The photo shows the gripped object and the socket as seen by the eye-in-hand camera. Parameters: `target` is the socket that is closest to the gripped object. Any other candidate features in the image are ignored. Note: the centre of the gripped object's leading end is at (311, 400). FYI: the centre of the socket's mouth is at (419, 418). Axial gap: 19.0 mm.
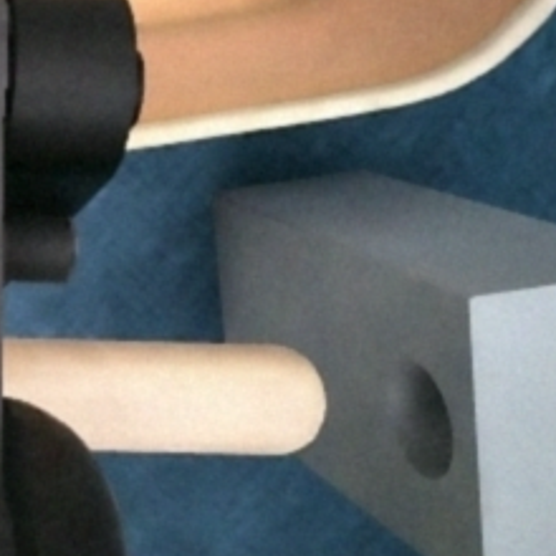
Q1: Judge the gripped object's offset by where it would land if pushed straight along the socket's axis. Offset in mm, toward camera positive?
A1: 11 mm
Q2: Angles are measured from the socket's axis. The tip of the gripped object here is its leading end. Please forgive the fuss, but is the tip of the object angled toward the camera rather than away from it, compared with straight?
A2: No
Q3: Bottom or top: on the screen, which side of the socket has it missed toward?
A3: top
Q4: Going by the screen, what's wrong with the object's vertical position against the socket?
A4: It's high
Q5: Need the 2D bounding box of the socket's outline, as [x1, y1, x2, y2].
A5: [387, 359, 453, 479]
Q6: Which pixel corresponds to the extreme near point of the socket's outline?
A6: (449, 415)
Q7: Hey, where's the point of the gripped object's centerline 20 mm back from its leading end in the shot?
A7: (171, 396)
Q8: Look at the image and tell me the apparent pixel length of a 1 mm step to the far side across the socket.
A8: 3.3
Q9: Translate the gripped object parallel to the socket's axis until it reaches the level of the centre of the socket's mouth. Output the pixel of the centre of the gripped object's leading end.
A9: (446, 380)
